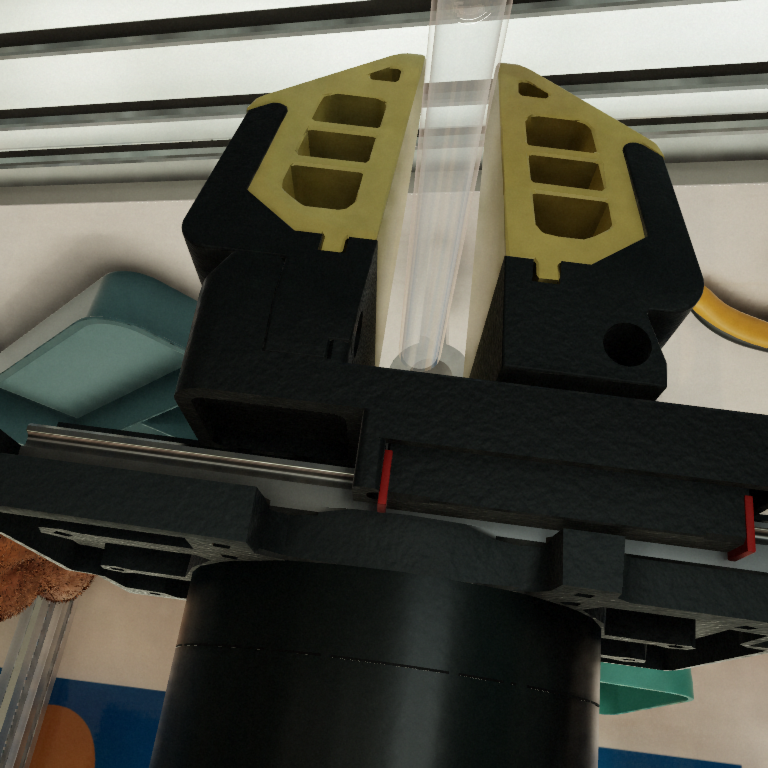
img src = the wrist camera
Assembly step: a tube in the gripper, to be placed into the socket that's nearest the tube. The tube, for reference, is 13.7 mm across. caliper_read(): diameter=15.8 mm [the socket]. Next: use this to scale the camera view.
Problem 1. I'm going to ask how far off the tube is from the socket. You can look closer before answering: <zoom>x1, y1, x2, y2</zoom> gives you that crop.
<zoom>330, 250, 540, 460</zoom>
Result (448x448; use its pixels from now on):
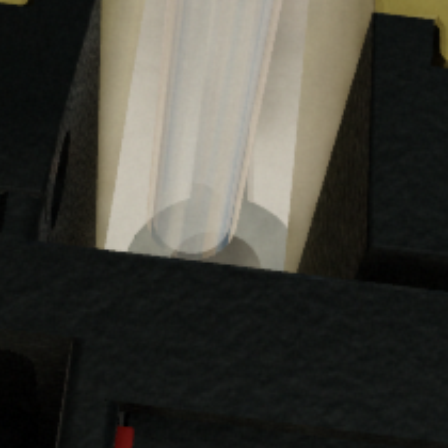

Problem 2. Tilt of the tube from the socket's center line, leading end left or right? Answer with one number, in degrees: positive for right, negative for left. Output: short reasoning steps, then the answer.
Leading end at (191, 218)
50 mm back along its center line: (216, 53)
If it were straight, that would be at (178, 23)
The difference has a component of 35.7 px right
At about 8.05 px/mm, that's 35.7 / 8.05 = 4.4 mm
Its rear end leans asin(4.4 / 50) = 5° that way, so its leading end points left
Answer: -5

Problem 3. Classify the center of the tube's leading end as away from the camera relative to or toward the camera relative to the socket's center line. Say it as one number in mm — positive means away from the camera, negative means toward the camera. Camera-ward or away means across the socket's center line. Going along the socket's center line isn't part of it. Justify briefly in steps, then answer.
Leading end at (191, 218), socket at (213, 273)
Gap along the axis ≈ 25.8 mm
Pushed straight in, it lands at (196, 294)
Its miss has a component of 20.1 px toward the camera
Scale that way ≈ 5.42 px/mm
Offset = 20.1 / 5.42 = 3.7 mm
Answer: -3.7

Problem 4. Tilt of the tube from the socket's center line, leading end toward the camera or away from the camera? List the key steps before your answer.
If it were straight, the tube would be seen about 29° from end-on
It's seen about 24° from end-on
Its rear end leans 29 - 24 = 5° toward the camera, so its leading end points away from the camera
Answer: away
